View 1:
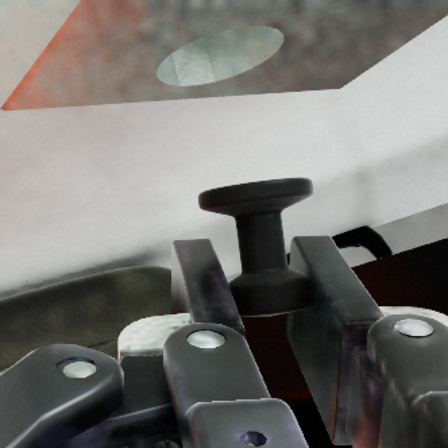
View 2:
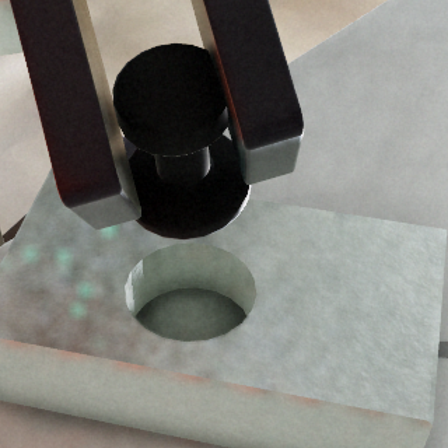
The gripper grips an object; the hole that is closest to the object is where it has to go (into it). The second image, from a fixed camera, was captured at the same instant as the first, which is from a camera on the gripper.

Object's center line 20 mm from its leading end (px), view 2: (173, 95)
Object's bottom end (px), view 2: (187, 188)
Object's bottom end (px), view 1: (254, 185)
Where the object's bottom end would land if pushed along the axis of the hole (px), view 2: (188, 291)

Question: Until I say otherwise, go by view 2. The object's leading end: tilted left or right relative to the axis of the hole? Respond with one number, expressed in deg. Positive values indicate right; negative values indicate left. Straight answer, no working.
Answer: 4.7

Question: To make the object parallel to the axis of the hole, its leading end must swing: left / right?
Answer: Left
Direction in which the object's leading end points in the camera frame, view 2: [0.09, 0.45, 0.89]
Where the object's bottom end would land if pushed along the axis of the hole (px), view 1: (217, 59)

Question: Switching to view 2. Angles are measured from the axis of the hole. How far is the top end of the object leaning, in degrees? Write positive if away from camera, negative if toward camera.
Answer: -11.3°
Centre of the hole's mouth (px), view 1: (220, 57)
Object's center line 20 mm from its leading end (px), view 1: (268, 299)
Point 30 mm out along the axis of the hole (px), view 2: (188, 156)
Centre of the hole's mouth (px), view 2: (190, 289)

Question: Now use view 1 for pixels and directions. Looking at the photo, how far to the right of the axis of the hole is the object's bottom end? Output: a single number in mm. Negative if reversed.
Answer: 0
